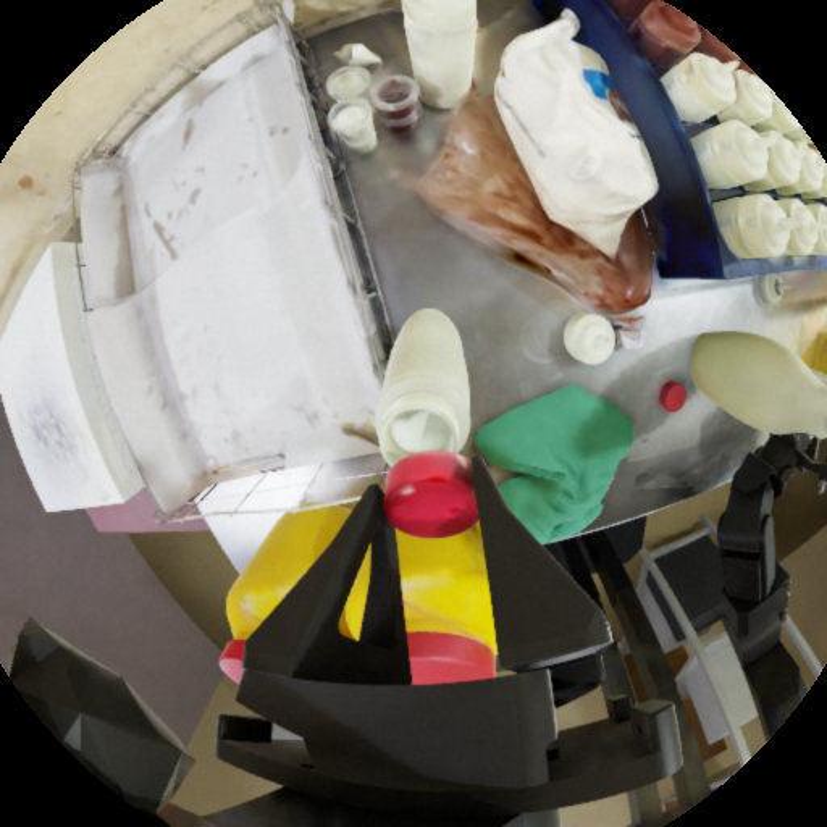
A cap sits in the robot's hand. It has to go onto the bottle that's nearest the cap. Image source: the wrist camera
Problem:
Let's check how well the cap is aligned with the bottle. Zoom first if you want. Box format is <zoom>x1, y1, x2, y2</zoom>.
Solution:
<zoom>320, 360, 540, 580</zoom>
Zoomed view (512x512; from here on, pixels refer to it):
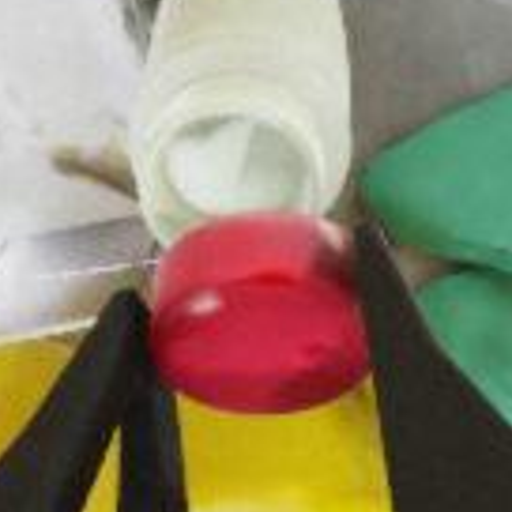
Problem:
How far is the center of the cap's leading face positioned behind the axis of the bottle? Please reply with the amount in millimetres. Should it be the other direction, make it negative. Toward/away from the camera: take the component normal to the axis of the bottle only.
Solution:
13.5
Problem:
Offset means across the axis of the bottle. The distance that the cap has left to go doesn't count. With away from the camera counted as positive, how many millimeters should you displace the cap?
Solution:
-13.5 mm
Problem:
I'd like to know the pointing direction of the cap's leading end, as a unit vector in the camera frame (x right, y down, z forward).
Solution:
[0.02, -0.59, 0.81]
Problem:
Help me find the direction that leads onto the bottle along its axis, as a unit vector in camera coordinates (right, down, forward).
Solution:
[0.10, -0.34, 0.94]
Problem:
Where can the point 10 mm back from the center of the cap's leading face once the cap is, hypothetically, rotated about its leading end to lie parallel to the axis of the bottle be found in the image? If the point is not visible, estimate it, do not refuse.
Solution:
(263, 325)
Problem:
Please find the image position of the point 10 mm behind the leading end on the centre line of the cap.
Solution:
(267, 337)
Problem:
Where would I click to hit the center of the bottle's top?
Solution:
(228, 192)
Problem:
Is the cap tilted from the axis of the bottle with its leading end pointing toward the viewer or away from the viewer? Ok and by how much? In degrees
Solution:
toward, 16°
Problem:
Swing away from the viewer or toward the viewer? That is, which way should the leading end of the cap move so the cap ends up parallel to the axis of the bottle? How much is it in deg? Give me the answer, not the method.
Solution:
away, 16°
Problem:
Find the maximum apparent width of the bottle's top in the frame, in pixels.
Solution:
188 px
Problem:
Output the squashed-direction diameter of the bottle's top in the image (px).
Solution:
169 px
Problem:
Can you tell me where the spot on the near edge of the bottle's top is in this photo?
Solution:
(239, 101)
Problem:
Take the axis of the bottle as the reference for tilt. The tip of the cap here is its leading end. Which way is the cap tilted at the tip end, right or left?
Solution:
Left
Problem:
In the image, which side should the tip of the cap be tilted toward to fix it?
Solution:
Right
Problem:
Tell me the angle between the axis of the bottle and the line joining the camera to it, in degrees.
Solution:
25°
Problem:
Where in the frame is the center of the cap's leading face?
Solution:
(265, 292)
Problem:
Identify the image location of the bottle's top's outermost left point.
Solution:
(134, 179)
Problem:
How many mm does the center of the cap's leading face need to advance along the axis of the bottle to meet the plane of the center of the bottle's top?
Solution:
9.2 mm
